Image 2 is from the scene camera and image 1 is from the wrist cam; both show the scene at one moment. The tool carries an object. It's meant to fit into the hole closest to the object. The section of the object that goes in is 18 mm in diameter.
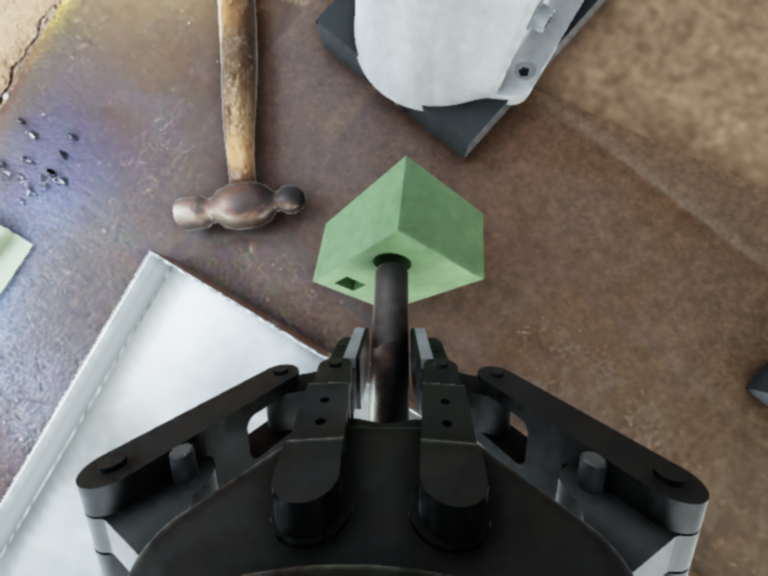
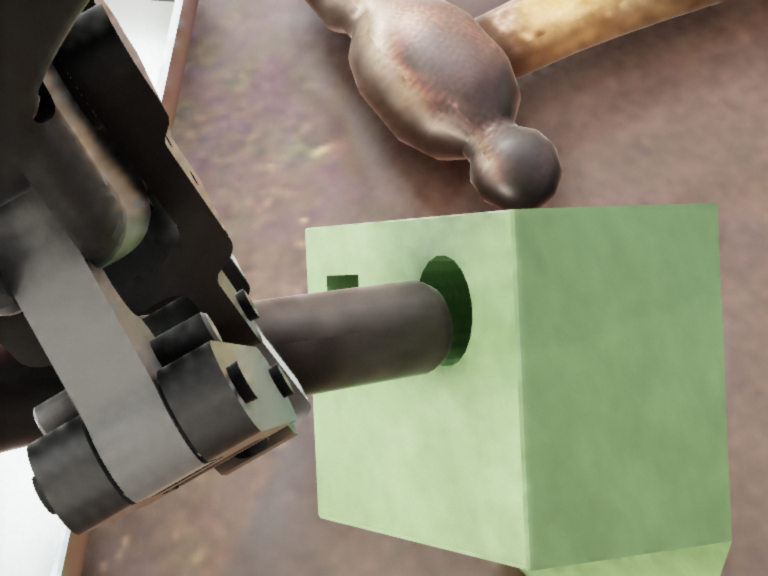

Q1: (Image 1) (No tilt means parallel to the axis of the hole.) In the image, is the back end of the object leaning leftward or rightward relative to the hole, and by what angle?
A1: Rightward, 5°
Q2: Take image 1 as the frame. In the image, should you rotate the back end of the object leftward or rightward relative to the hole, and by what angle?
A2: Leftward, 5°
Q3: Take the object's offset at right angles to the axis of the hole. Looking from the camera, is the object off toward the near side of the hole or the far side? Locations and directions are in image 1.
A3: Far side
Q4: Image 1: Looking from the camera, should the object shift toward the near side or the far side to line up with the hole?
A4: Near side
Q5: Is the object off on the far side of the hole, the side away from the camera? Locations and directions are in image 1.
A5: Yes
